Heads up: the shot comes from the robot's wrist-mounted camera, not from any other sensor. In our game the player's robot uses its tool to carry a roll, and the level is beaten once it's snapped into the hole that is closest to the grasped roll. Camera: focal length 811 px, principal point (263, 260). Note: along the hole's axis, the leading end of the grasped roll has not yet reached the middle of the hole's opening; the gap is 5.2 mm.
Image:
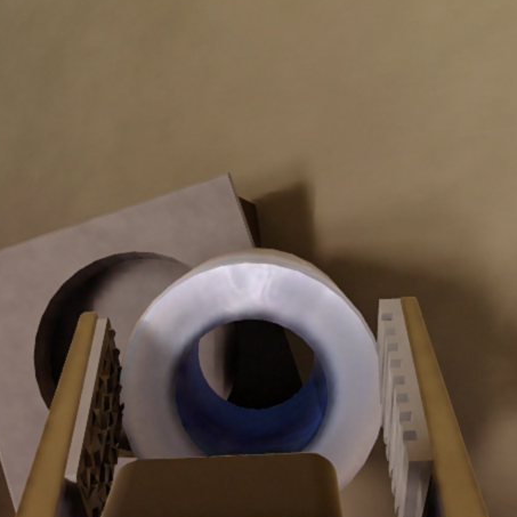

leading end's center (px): (256, 351)
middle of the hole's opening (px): (135, 353)
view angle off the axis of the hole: 10 deg
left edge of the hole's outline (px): (33, 353)
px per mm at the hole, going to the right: 3.6
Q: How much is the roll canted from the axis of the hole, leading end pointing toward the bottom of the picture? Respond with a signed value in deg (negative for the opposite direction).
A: -10
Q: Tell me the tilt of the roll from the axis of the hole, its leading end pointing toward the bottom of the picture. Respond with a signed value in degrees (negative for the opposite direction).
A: -10
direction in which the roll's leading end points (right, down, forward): [0.01, -0.05, 1.00]
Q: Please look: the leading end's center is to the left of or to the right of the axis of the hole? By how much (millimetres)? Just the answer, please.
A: right, 34 mm
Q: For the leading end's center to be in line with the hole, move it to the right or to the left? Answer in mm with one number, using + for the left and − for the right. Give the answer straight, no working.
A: 34
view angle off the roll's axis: 9 deg
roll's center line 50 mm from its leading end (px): (251, 391)
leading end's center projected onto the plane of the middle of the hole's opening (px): (257, 352)
